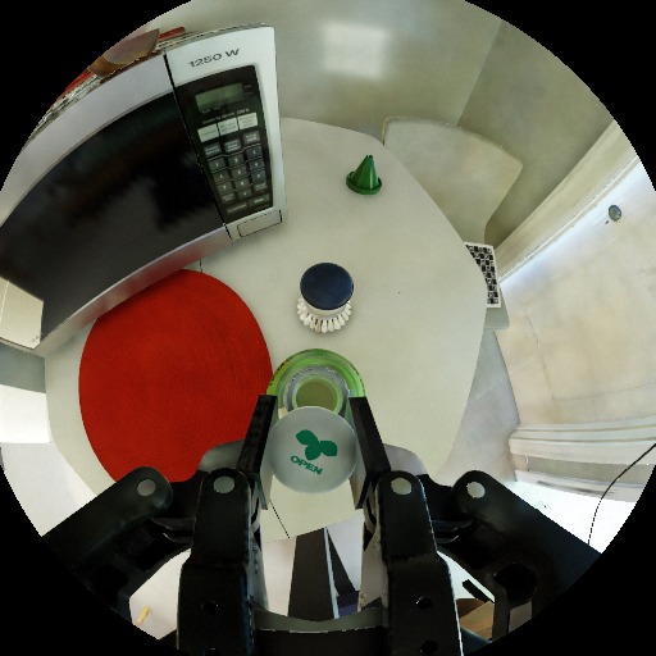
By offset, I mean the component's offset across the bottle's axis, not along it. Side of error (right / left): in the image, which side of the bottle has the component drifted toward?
Left
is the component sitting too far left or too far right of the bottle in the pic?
too far left
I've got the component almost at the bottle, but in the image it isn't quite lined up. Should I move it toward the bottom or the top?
top
